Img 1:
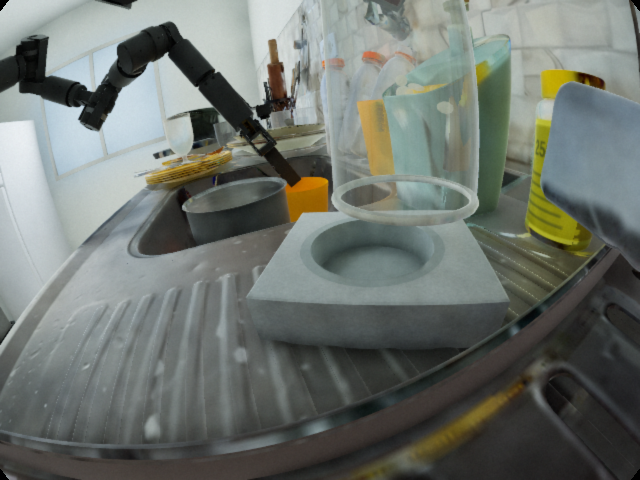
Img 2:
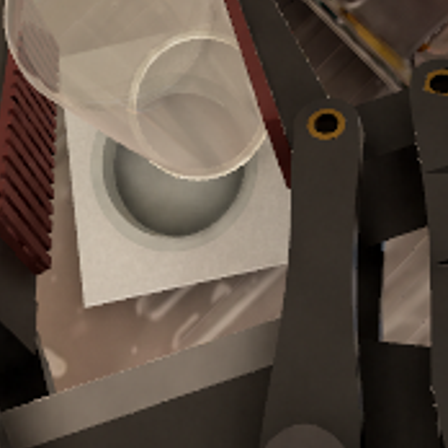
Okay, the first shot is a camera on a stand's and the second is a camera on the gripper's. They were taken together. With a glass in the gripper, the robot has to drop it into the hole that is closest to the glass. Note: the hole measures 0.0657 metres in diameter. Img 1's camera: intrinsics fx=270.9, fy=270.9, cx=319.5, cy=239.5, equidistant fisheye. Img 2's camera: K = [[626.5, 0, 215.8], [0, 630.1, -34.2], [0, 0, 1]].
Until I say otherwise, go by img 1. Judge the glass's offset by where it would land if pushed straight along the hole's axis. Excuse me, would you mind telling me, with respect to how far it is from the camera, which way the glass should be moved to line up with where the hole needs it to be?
Farther from the camera
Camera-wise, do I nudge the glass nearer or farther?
farther
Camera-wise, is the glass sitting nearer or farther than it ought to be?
nearer
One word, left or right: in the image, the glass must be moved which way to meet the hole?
left
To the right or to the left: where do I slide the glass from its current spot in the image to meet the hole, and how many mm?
To the left, 16 mm
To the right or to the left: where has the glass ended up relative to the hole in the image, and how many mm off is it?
To the right, 16 mm
